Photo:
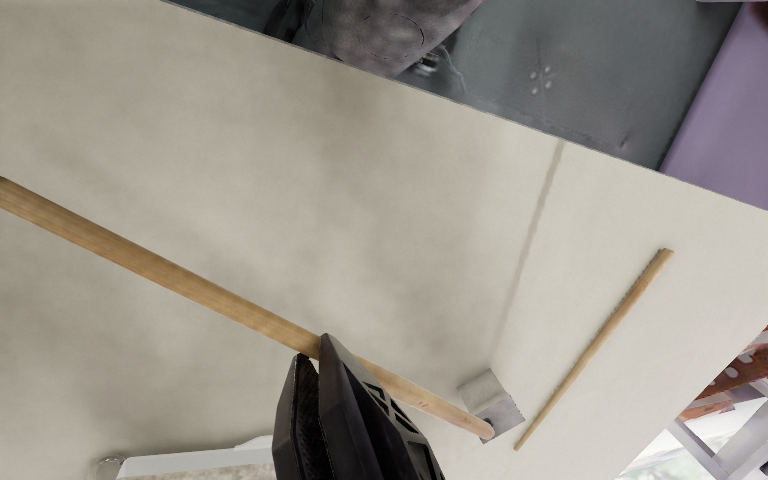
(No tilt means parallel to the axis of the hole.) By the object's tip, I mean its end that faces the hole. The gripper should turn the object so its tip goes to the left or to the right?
So the tip goes to the left.

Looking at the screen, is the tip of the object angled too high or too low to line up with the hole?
Too low

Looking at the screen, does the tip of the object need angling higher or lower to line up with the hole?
Higher

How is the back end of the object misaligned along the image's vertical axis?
Tilted up
